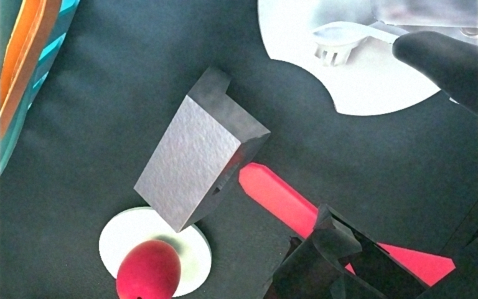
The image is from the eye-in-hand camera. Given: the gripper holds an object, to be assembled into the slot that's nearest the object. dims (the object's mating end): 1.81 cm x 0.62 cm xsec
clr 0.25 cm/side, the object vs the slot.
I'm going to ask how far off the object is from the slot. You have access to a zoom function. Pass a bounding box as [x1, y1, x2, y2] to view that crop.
[200, 100, 370, 270]
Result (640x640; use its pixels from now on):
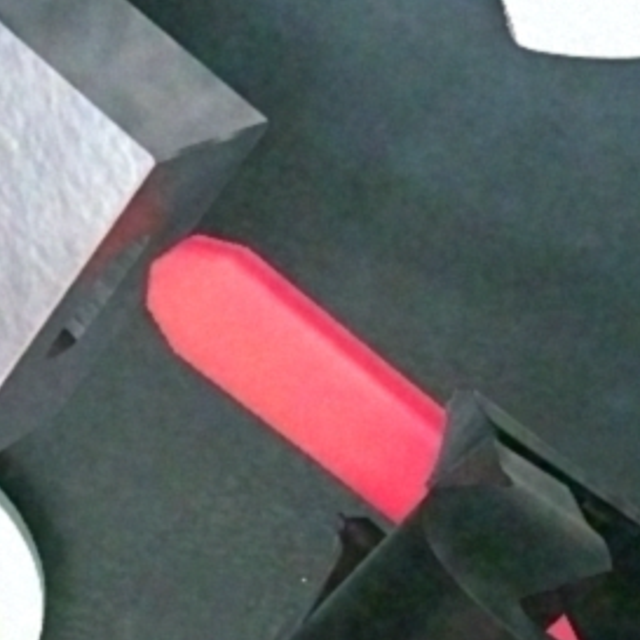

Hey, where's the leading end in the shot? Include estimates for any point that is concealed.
(164, 257)

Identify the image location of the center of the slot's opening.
(96, 298)

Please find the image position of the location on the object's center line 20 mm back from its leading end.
(271, 350)

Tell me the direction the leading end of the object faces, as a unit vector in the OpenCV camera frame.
[-0.73, -0.62, 0.30]

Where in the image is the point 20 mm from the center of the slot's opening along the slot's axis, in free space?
(202, 397)

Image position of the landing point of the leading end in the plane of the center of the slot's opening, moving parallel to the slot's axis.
(150, 245)

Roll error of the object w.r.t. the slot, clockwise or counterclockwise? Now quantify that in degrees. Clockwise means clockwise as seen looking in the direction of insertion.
0°

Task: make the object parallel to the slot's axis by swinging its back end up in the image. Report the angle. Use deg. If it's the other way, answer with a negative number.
-1

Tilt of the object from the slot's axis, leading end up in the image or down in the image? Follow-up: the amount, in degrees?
1° down

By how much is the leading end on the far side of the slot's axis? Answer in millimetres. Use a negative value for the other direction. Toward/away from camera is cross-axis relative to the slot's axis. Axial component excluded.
2.5

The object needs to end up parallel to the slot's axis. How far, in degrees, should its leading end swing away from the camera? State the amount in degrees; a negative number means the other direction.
-3

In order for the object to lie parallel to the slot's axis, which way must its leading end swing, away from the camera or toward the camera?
Toward

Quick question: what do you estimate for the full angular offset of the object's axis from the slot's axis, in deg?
3
